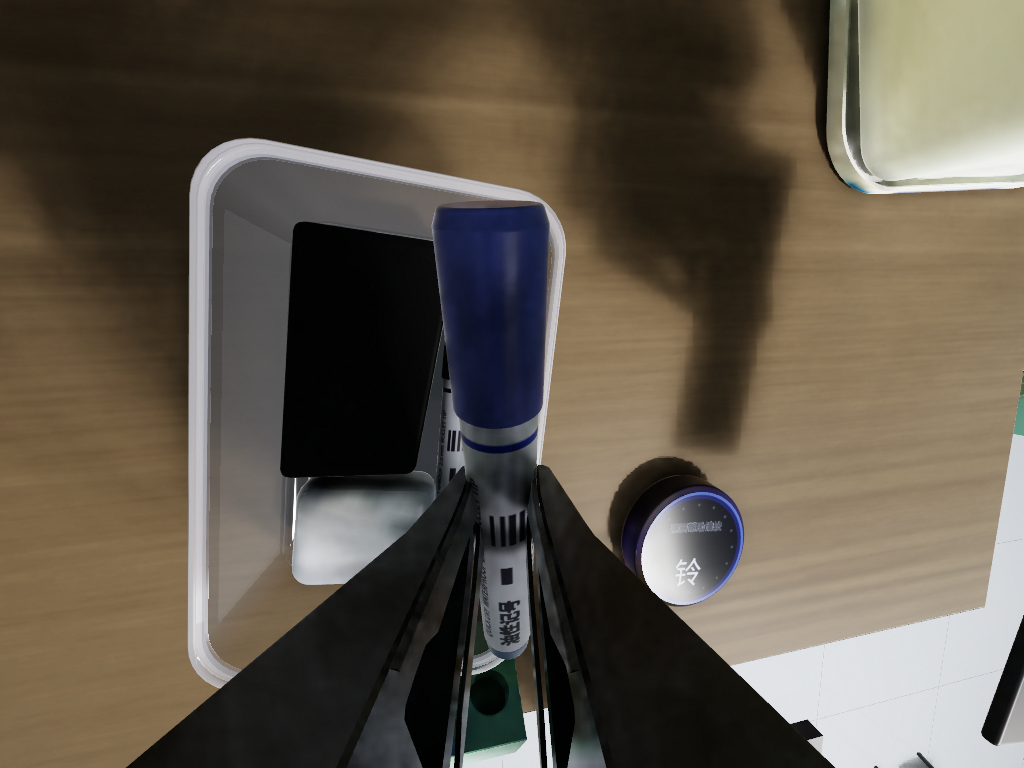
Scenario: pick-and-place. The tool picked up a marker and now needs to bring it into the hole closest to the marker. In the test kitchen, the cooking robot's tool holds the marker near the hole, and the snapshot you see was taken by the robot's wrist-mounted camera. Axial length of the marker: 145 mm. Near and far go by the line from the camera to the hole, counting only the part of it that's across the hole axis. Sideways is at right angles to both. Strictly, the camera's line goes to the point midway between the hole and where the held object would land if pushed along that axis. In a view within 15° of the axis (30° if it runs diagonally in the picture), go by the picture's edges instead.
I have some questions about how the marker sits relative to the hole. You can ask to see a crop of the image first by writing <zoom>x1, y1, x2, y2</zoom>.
<zoom>380, 508, 640, 768</zoom>
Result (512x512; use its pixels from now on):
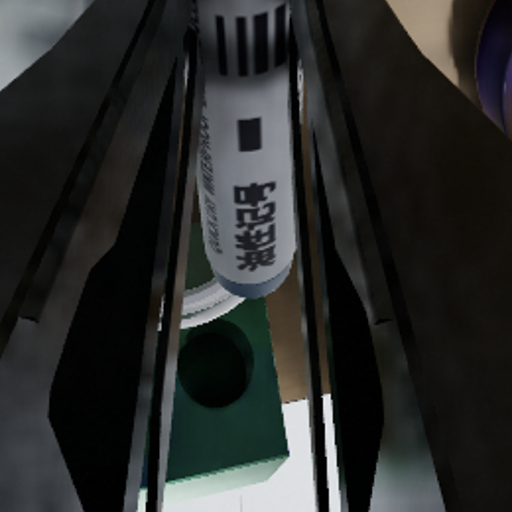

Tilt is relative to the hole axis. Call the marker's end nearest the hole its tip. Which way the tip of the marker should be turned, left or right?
It should be turned to the left.

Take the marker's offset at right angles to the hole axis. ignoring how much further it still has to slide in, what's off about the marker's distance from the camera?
it's too far

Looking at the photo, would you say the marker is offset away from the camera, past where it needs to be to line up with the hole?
Yes

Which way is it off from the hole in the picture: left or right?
Left

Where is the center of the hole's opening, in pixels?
(215, 361)

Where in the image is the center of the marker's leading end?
(251, 257)

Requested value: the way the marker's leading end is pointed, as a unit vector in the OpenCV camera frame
[0.02, 0.86, 0.52]

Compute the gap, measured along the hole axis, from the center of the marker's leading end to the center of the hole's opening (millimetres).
53.3

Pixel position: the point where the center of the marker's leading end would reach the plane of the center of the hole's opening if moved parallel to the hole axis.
(212, 344)

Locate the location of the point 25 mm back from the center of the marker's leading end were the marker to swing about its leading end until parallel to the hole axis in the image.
(277, 201)

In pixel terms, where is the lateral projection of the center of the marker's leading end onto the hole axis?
(256, 277)
